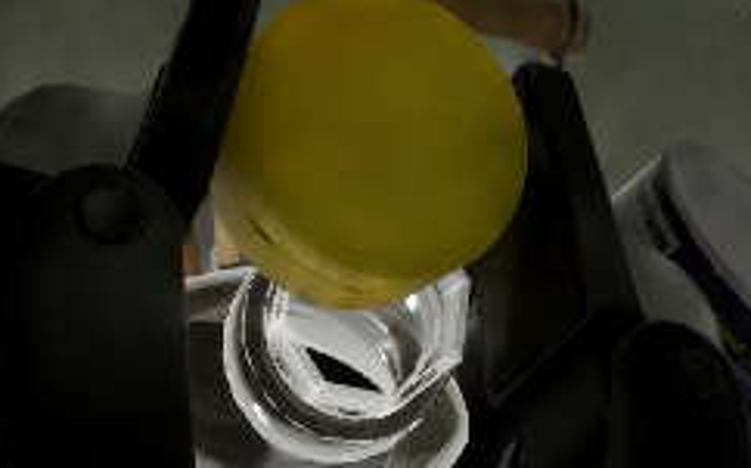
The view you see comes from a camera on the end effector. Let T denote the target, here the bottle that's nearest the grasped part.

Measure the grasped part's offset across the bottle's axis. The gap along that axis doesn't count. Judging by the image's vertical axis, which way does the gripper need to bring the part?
Down
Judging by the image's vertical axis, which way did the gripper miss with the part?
Up
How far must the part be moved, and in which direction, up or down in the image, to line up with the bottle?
10 mm down
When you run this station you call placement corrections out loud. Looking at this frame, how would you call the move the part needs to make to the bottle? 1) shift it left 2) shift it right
2
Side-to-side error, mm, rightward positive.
-9 mm
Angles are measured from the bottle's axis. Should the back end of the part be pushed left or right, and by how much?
Left, 7.8°
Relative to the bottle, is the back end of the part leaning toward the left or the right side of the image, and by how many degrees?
Toward the right side, 7.8 degrees
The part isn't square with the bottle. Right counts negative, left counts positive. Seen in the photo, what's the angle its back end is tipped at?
-7.8°
